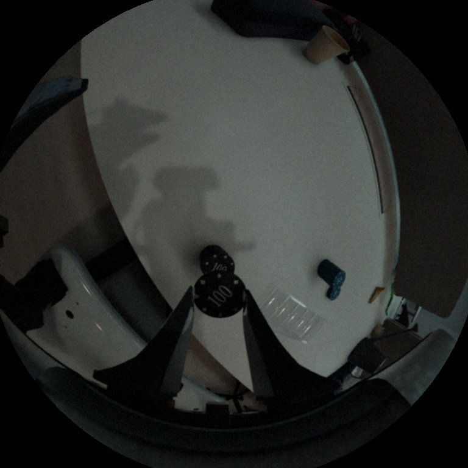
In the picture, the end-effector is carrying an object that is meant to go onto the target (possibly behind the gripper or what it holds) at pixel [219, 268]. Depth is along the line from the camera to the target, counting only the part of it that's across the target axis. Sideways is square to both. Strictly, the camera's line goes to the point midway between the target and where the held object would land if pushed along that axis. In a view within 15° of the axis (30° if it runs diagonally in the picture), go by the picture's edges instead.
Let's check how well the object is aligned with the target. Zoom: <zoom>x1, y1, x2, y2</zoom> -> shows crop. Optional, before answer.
<zoom>160, 200, 300, 340</zoom>
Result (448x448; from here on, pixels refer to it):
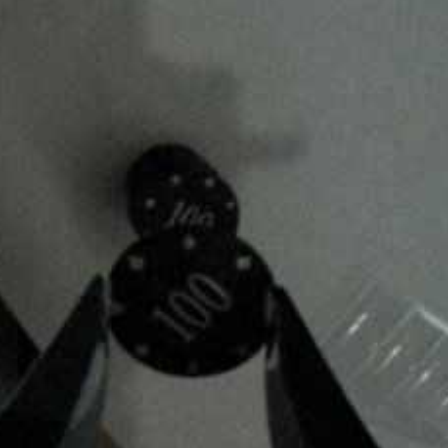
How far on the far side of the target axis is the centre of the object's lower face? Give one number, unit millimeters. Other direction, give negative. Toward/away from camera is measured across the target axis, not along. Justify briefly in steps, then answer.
Leading end at (191, 302), target at (189, 220)
Gap along the axis ≈ 76.3 mm
Pushed straight on, it lands at (143, 189)
Its miss has a component of 46.8 px nearer to the camera
Scale that way ≈ 2.56 px/mm
Offset = 46.8 / 2.56 = 18.3 mm
Final answer: -18.3
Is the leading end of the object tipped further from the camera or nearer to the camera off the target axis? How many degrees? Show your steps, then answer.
Leading end at (191, 302)
10 mm back along its center line: (190, 325)
If it were straight, that would be at (201, 326)
The difference has a component of 5.2 px nearer to the camera
At about 3.82 px/mm, that's 5.2 / 3.82 = 1.4 mm
Its tail end leans asin(1.4 / 10) = 8° that way, so its leading end points further from the camera
Final answer: Further, 8°
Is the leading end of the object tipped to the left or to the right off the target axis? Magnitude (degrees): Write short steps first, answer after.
Leading end at (191, 302)
10 mm back along its center line: (190, 325)
If it were straight, that would be at (201, 326)
The difference has a component of 9.4 px to the left
At about 4.78 px/mm, that's 9.4 / 4.78 = 2.0 mm
Its tail end leans asin(2.0 / 10) = 12° that way, so its leading end points to the right
Final answer: Right, 12°
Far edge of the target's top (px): (208, 261)
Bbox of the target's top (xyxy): [136, 170, 239, 266]
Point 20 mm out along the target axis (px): (202, 243)
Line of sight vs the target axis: 26°
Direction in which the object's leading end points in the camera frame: [-0.06, -0.15, 0.99]
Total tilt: 14°
